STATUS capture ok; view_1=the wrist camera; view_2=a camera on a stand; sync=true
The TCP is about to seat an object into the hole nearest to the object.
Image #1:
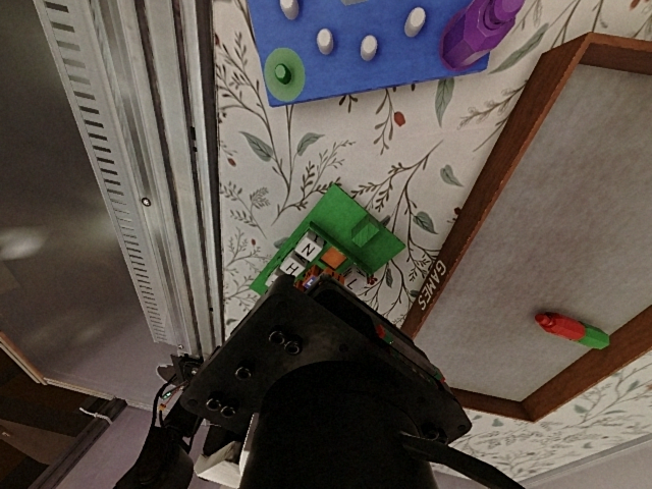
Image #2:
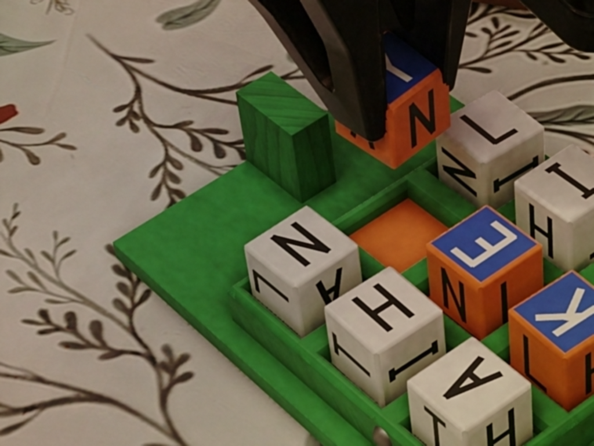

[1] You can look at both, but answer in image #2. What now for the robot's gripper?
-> Turn the object 5° clockwise, as seen from its back end. Then guide it straight in.
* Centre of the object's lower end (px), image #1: (330, 278)
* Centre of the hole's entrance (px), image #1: (333, 259)
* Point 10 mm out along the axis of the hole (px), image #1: (332, 265)
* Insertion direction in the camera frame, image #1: [0.12, -0.47, 0.88]
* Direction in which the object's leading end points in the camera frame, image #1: [0.15, -0.49, 0.86]
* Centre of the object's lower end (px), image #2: (393, 130)
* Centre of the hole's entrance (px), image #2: (402, 226)
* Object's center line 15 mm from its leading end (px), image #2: (390, 83)
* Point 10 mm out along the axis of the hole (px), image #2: (399, 197)
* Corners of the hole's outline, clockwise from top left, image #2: (335, 226), (407, 180), (469, 226), (396, 274)
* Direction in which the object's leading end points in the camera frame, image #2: [0.09, 0.69, 0.72]
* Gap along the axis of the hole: 31.8 mm
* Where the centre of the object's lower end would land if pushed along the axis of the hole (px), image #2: (403, 226)
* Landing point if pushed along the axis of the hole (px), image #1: (333, 259)
